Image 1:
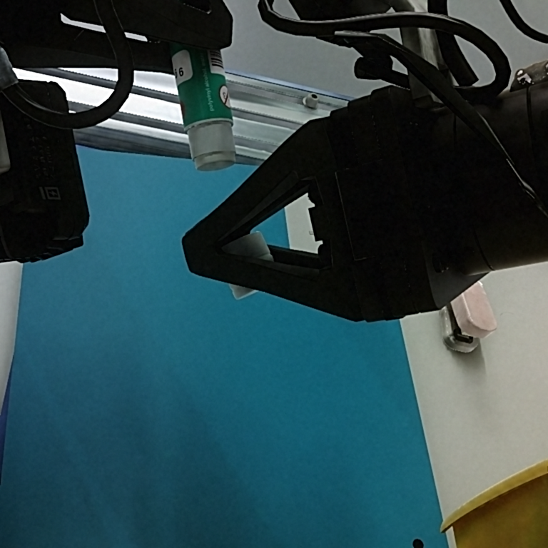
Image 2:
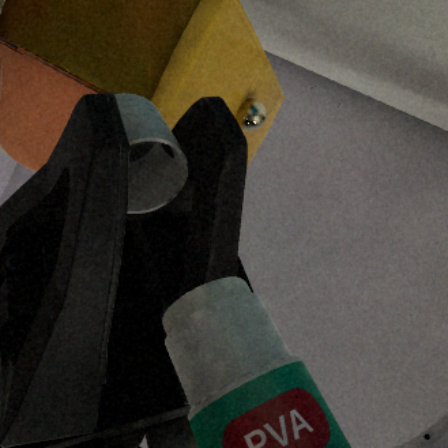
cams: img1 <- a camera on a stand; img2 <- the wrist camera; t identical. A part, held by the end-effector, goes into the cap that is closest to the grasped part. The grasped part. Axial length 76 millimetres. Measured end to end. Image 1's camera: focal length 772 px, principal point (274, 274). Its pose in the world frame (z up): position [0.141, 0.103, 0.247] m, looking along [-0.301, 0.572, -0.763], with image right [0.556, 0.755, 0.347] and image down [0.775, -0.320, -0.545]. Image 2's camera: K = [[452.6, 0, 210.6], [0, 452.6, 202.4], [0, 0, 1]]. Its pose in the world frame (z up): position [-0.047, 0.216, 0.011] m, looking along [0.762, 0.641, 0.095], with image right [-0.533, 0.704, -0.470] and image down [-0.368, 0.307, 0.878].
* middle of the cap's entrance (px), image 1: (237, 242)
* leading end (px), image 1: (216, 166)
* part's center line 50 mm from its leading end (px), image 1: (194, 42)
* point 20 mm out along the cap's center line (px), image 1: (215, 195)
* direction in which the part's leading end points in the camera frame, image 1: [0.18, 0.98, -0.07]
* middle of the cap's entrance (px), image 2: (144, 177)
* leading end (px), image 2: (203, 300)
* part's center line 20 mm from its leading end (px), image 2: (259, 417)
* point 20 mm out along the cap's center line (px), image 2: (174, 242)
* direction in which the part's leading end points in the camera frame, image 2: [-0.42, -0.76, 0.49]
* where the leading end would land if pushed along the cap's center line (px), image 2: (153, 194)
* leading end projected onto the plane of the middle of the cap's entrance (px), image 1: (249, 236)
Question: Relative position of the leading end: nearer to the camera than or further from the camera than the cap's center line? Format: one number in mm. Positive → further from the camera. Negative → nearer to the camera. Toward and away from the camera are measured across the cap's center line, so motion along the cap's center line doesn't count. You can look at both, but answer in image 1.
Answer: 0
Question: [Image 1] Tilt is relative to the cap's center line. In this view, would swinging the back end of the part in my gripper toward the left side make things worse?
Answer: No
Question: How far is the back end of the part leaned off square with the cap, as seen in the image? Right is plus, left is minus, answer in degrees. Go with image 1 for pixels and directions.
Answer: 15°
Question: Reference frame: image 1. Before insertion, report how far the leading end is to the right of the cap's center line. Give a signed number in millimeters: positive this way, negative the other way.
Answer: +5
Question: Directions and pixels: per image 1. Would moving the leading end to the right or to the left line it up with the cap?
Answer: left
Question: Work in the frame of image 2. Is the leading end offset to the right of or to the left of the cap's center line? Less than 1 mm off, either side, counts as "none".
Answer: none
